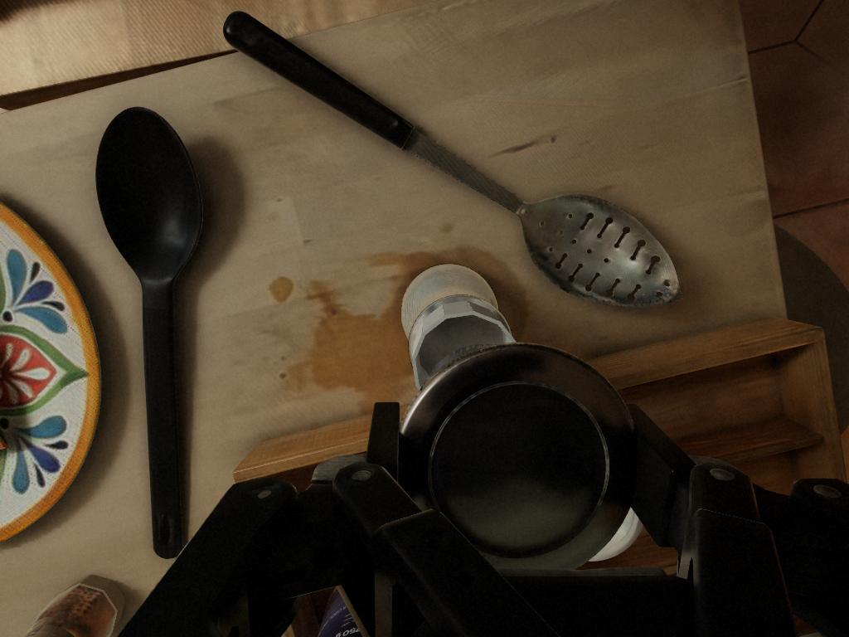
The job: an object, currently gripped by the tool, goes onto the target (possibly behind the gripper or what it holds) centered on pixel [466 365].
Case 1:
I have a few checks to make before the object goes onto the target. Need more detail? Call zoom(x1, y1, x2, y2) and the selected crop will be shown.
zoom(340, 250, 640, 550)
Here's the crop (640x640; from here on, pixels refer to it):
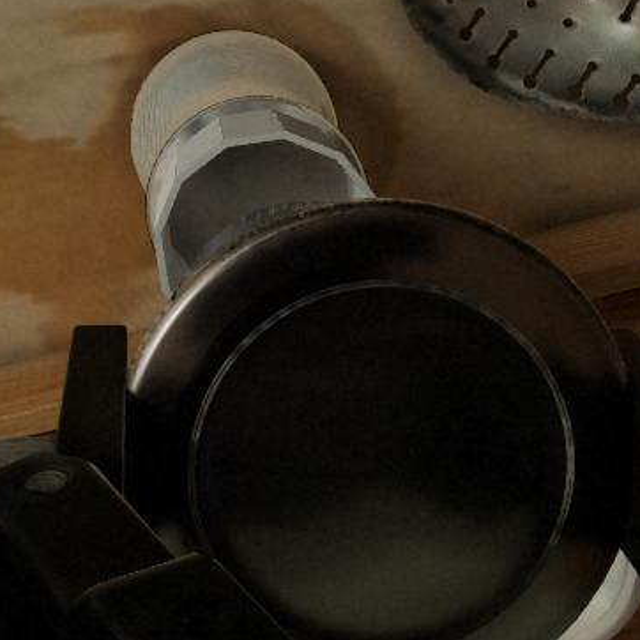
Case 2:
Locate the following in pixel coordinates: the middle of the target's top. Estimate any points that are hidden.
(270, 246)
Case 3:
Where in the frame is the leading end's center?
(305, 338)
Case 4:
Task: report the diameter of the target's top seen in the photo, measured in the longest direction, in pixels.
233 px
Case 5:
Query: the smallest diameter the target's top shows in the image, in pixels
225 px
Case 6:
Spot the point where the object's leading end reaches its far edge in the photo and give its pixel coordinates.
(346, 465)
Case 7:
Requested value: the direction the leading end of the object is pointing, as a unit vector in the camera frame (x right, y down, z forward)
[-0.04, -0.10, 0.99]
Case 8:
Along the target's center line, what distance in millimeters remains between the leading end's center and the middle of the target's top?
Hard to tell when looking along the axis: probably 0 to 19 mm. A look from the side would settle it.
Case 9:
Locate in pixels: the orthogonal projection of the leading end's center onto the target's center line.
(274, 260)
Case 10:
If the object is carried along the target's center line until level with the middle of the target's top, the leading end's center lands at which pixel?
(299, 320)
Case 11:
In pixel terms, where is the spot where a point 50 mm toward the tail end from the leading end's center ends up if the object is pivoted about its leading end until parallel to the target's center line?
(344, 455)
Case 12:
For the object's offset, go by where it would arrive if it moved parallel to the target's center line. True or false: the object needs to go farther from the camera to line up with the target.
False
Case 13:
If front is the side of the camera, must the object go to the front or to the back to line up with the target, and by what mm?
To the front, 15 mm.
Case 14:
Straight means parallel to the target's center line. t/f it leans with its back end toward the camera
true
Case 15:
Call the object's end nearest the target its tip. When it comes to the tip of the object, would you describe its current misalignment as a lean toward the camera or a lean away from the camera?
Away
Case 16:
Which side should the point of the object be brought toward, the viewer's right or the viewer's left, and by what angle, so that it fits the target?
The viewer's right, 3.4°
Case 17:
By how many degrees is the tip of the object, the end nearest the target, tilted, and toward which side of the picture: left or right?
3.4° to the left
